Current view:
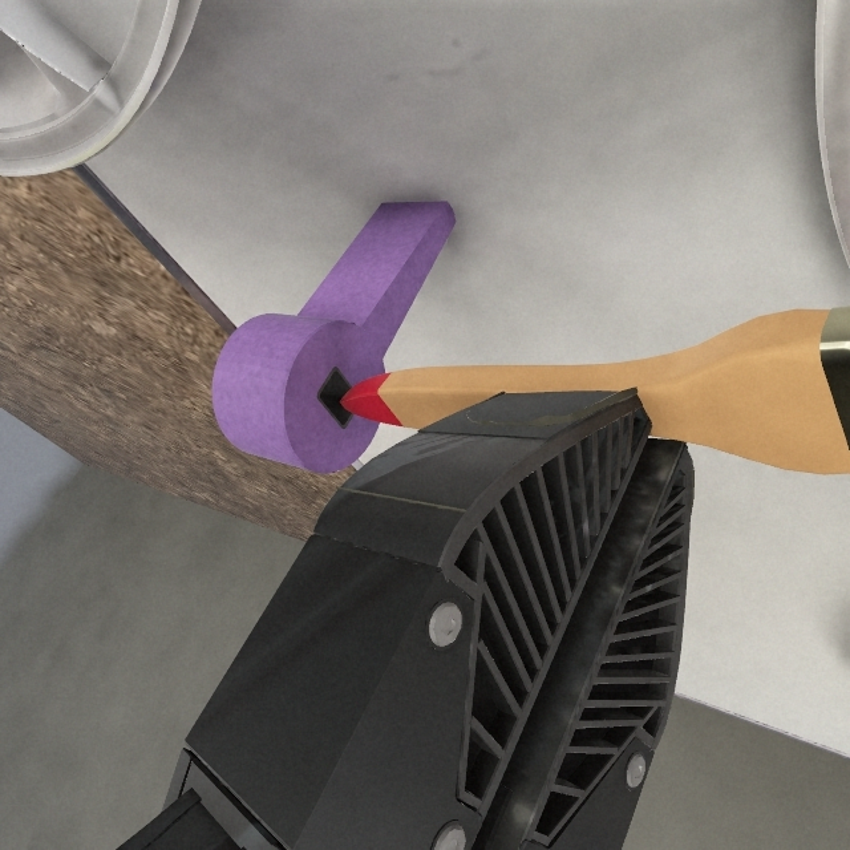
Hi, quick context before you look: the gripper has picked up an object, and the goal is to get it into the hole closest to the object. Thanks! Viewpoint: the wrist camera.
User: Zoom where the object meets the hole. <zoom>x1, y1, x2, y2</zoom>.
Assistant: <zoom>300, 270, 500, 470</zoom>
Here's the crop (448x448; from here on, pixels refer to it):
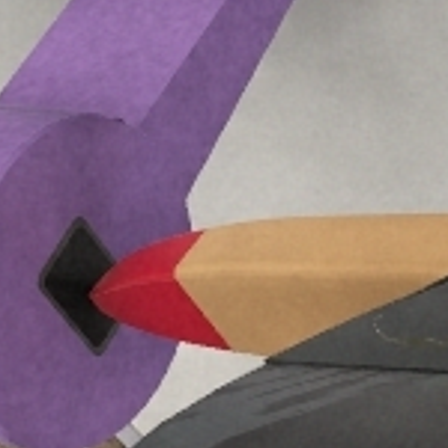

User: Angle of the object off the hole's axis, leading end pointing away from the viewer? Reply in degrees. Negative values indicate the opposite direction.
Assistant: 16

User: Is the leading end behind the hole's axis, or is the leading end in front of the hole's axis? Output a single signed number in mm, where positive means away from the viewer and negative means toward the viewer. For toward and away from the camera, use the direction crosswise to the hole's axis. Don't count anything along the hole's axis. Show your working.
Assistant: Leading end at (106, 291), hole at (89, 287)
Gap along the axis ≈ 2.5 mm
Pushed straight in, it lands at (88, 288)
Its miss has a component of 0.4 px toward the viewer
Scale that way ≈ 6.14 px/mm
Offset = 0.4 / 6.14 = 0.1 mm
Answer: -0.1

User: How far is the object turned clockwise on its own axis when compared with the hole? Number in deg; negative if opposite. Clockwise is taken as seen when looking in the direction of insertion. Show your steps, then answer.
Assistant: Across its leading end, its midline runs from (94, 278) to (117, 305)
Matched to the hole, that would run from (93, 280) to (118, 303)
So it's rolled about 7° clockwise
Answer: 7

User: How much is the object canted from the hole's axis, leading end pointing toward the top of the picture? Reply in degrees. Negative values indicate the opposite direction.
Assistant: -6

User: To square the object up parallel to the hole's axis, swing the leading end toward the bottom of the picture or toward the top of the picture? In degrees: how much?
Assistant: Up, 6°
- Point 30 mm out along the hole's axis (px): (323, 332)
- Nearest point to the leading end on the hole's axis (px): (106, 291)
